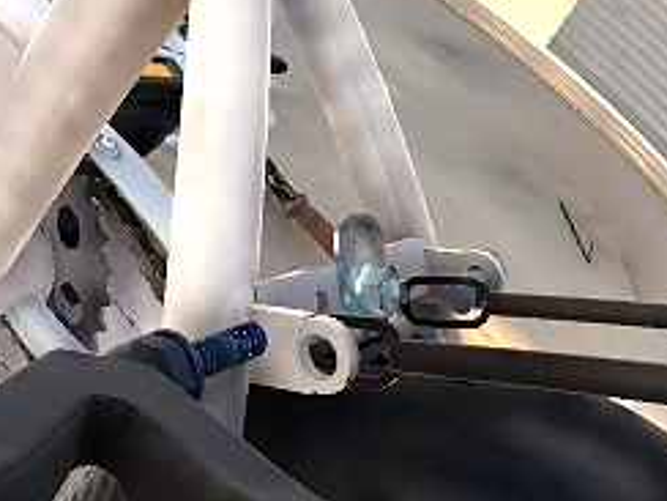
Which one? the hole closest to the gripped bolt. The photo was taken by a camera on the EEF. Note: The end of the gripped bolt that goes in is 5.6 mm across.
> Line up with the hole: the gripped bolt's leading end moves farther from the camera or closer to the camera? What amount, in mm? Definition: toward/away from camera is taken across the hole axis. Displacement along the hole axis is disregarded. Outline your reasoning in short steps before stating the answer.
Leading end at (253, 338), hole at (317, 357)
Gap along the axis ≈ 5.3 mm
Pushed straight in, it lands at (273, 330)
Its miss has a component of 30.5 px farther from the camera
Scale that way ≈ 4.88 px/mm
Offset = 30.5 / 4.88 = 6.2 mm
So: 6.2 mm closer

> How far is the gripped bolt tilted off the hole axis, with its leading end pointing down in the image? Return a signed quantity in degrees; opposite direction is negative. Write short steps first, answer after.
Leading end at (253, 338)
10 mm back along its center line: (209, 356)
If it were straight, that would be at (209, 355)
The difference has a component of 0.3 px down in the image
At about 6.9 px/mm, that's 0.3 / 6.9 = 0.0 mm
Its tail end leans asin(0.0 / 10) = 0° that way
So: 0
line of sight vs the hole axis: 38 degrees
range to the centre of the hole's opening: 10.3 cm
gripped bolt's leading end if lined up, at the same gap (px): (297, 366)
